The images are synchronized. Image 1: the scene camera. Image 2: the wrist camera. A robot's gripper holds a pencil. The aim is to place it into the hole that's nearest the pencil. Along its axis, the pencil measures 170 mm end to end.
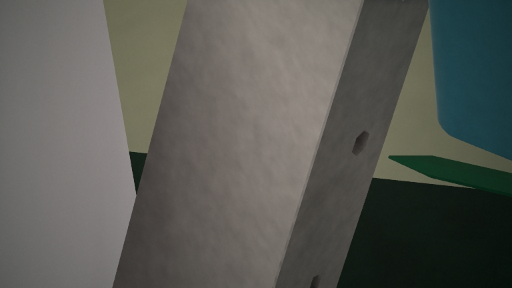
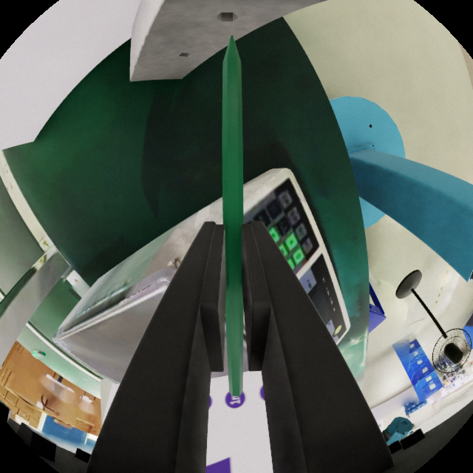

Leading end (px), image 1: (389, 156)
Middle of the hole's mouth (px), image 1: (360, 142)
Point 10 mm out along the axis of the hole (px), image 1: (386, 155)
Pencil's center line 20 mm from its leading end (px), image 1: (439, 168)
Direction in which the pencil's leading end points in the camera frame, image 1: [-0.72, -0.17, 0.67]
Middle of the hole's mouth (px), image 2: (227, 17)
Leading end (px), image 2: (231, 35)
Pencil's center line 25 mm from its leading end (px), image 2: (232, 76)
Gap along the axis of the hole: 9.6 mm
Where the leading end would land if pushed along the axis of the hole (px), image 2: (231, 19)
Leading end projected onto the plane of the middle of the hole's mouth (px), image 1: (364, 144)
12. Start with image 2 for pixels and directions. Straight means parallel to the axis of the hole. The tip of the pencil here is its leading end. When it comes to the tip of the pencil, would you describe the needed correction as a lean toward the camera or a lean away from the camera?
Toward
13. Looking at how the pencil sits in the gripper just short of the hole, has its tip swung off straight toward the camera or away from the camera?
Its tip has swung 19° away from the camera.
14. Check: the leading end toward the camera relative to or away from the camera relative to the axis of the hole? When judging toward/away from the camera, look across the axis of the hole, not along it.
Away
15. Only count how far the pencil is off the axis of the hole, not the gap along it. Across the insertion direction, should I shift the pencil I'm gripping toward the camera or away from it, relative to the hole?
I should shift it toward the camera.
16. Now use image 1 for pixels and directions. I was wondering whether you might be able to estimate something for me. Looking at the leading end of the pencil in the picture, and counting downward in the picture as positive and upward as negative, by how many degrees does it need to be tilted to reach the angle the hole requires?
-11°
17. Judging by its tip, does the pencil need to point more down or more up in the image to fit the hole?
up
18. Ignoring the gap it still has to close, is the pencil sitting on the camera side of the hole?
No
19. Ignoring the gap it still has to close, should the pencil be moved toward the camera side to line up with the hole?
Yes
